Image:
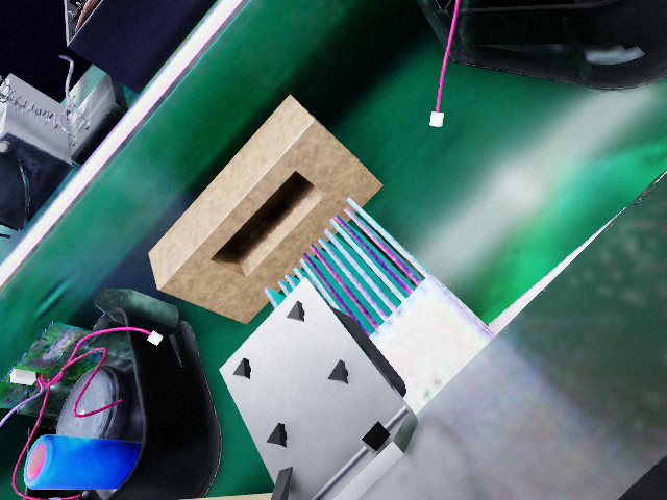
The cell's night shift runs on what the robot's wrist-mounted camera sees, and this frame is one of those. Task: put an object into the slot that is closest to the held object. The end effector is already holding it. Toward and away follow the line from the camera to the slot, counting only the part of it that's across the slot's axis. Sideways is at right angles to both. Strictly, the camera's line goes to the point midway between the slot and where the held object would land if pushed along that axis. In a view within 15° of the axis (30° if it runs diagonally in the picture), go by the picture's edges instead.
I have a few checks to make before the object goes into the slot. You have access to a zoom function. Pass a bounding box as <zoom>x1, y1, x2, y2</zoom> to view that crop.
<zoom>20, 80, 400, 460</zoom>
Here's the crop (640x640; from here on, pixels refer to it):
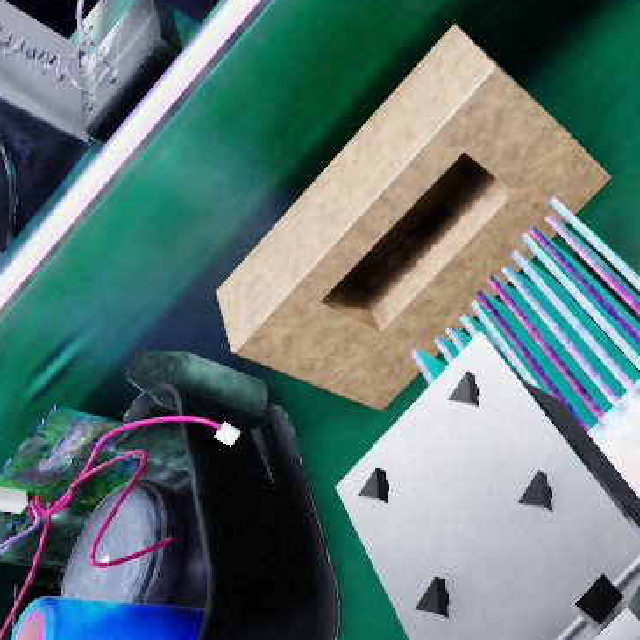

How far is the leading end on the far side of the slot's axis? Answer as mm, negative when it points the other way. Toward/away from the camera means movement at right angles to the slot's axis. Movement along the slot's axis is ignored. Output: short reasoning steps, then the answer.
Leading end at (503, 291), slot at (418, 246)
Gap along the axis ≈ 21.9 mm
Pushed straight in, it lands at (476, 248)
Its miss has a component of 31.6 px further from the camera
Scale that way ≈ 2.45 px/mm
Offset = 31.6 / 2.45 = 12.9 mm
Answer: +12.9

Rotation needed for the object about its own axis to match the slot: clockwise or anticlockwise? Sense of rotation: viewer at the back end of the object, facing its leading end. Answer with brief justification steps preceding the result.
Across its leading end, its midline runs from (435, 364) to (574, 215)
Matched to the slot, that would run from (437, 365) to (572, 213)
So it's rolled about 2° clockwise
Answer: Anticlockwise

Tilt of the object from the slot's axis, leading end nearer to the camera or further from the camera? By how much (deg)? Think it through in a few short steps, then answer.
If it were straight, the object would be seen about 46° from end-on
It's seen about 46° from end-on
Its back end leans 46 - 46 = 0°
Answer: 0°

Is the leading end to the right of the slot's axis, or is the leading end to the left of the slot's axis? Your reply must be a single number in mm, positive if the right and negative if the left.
+14.5

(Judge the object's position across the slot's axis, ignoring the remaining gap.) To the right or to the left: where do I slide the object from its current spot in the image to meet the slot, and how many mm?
To the left, 14.5 mm

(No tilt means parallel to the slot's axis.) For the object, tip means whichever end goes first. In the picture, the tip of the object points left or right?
left

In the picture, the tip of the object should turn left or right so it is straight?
right
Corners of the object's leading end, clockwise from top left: (551, 194), (595, 234), (460, 377), (408, 350)
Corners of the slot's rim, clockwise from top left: (461, 149), (515, 192), (381, 332), (320, 302)
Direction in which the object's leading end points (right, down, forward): [-0.47, -0.56, 0.68]
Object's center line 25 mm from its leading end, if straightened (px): (540, 346)
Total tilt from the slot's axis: 4°
